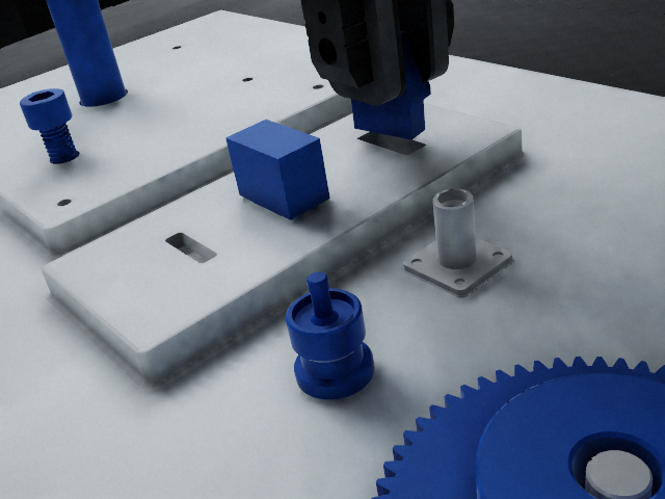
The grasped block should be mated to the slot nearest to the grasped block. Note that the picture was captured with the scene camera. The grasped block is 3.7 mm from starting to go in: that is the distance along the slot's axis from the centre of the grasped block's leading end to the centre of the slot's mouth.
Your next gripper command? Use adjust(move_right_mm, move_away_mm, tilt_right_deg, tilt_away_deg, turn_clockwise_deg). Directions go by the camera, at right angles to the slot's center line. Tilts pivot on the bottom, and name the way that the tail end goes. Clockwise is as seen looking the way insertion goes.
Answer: adjust(0.1, 0.2, -1, 1, 10)
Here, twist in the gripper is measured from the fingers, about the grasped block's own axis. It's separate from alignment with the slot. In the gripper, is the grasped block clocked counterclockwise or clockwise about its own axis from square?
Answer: Counterclockwise
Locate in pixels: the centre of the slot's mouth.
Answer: (391, 141)
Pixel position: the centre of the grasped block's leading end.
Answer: (389, 129)
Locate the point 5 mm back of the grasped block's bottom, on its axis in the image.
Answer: (387, 111)
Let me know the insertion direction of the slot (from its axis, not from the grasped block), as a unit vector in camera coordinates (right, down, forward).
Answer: [0.15, 0.83, 0.53]
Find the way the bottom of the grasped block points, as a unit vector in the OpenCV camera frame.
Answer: [0.12, 0.83, 0.54]
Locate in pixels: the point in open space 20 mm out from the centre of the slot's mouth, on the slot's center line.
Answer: (382, 70)
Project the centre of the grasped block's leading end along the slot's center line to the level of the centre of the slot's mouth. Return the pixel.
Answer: (390, 141)
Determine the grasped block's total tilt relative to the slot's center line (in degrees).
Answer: 1.6
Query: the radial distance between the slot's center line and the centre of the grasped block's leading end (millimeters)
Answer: 0.2
